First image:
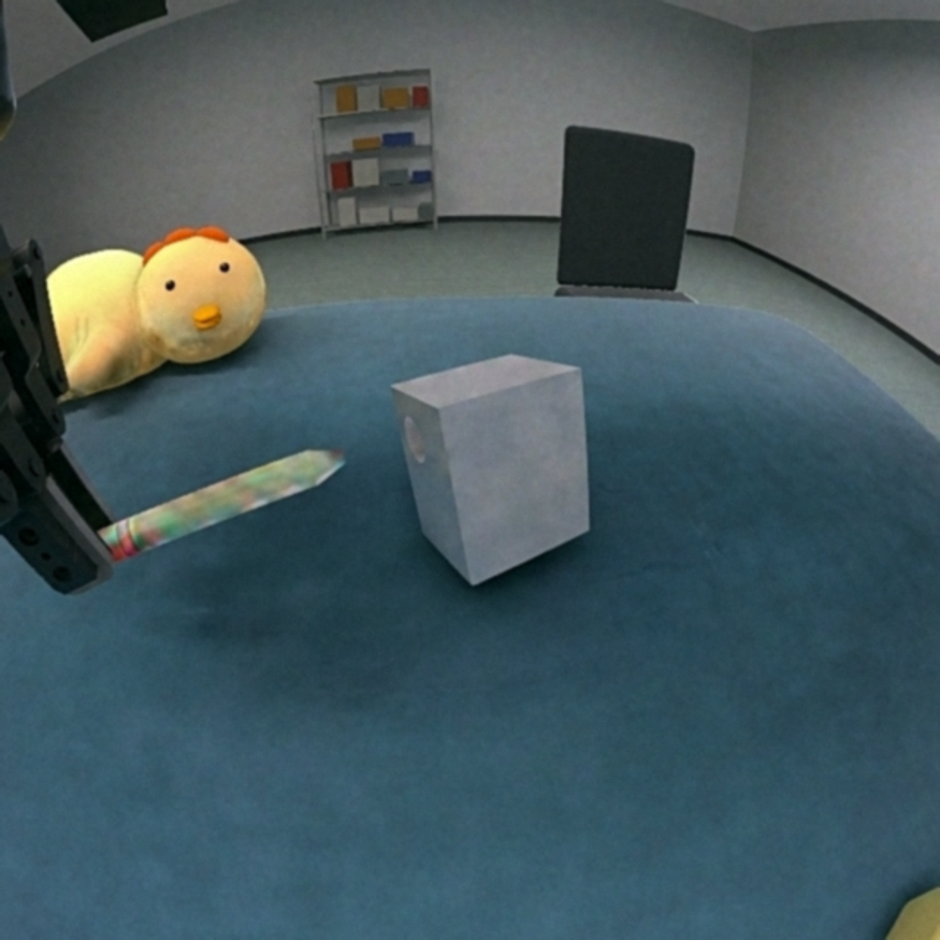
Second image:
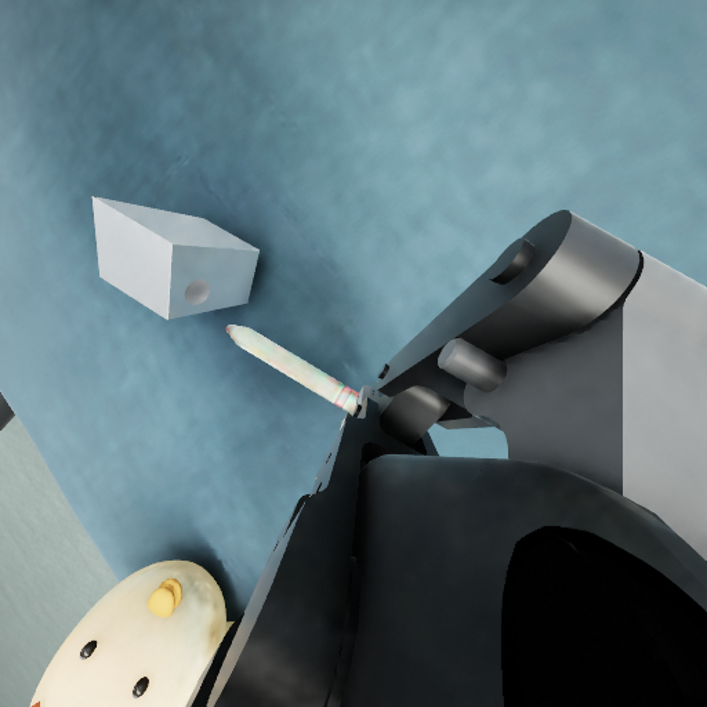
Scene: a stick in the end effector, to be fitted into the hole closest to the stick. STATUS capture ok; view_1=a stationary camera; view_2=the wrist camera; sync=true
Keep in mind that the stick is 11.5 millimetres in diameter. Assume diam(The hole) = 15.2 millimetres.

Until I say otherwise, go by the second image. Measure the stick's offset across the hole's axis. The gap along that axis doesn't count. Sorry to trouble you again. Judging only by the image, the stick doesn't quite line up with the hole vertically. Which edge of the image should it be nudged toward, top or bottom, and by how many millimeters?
Top, 7.6 mm

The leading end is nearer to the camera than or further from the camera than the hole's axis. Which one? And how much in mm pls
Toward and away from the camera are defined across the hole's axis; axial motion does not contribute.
Further, 8.0 mm
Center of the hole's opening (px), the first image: [414, 439]
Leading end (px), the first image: [343, 456]
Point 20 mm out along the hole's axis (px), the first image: [353, 459]
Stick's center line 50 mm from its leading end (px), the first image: [200, 509]
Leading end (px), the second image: [228, 327]
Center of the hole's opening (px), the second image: [198, 292]
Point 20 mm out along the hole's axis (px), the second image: [227, 310]
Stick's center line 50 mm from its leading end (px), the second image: [302, 372]
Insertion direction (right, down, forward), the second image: [-0.86, -0.51, 0.10]
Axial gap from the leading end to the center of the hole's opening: 21.1 mm
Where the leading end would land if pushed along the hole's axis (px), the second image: [199, 309]
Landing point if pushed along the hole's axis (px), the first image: [403, 437]
